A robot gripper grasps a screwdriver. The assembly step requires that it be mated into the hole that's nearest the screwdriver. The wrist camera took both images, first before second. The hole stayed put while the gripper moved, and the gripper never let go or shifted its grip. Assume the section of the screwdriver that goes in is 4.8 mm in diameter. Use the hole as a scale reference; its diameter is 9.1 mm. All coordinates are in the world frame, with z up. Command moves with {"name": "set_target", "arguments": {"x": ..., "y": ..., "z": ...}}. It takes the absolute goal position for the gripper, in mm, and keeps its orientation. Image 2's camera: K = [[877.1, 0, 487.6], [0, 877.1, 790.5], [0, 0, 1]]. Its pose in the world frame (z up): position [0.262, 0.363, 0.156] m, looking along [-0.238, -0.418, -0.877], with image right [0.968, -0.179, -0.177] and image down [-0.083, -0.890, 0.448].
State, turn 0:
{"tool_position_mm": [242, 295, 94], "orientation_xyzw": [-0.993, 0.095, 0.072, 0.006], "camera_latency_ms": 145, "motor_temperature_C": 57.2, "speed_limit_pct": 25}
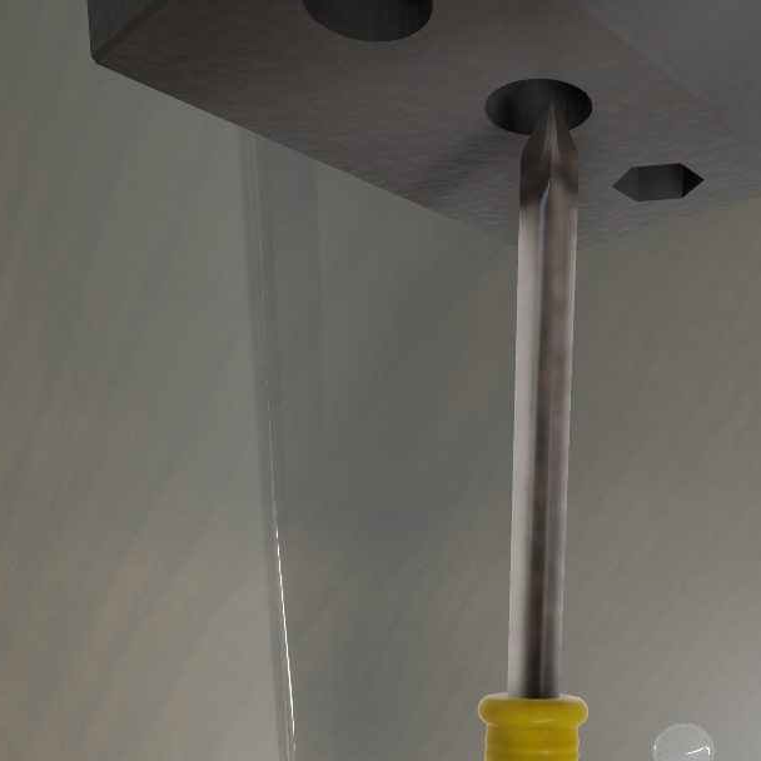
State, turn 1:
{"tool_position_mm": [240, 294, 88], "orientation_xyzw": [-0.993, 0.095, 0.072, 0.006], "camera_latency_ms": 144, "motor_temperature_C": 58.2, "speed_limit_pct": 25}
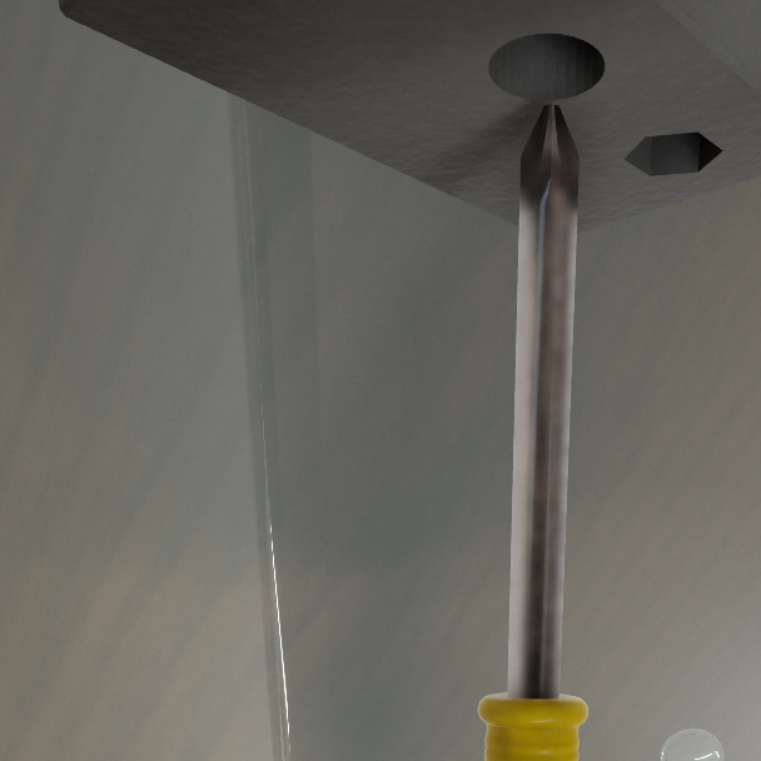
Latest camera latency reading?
144 ms

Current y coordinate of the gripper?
294

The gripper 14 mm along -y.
{"name": "set_target", "arguments": {"x": 240, "y": 280, "z": 88}}
